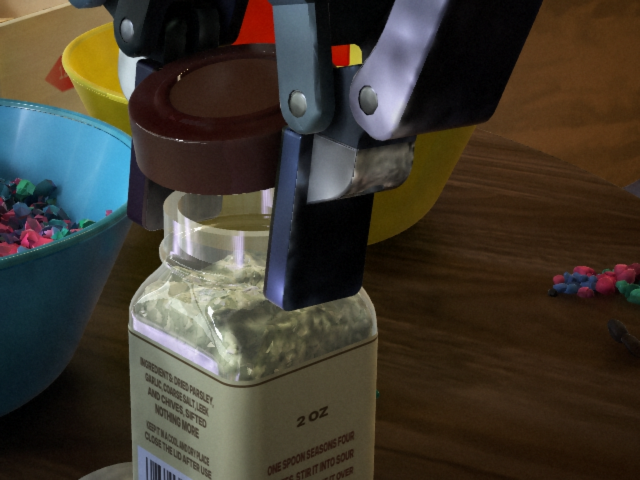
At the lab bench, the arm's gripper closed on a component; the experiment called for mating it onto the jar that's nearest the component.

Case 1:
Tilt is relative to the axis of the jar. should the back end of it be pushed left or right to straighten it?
right

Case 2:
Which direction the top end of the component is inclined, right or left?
It is inclined to the left.

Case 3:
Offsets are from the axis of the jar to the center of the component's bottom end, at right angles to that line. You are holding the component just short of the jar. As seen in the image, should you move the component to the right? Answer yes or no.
Yes

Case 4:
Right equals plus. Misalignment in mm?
-2.1 mm

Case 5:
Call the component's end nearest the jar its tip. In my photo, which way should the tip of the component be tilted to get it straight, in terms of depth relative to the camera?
Toward the camera
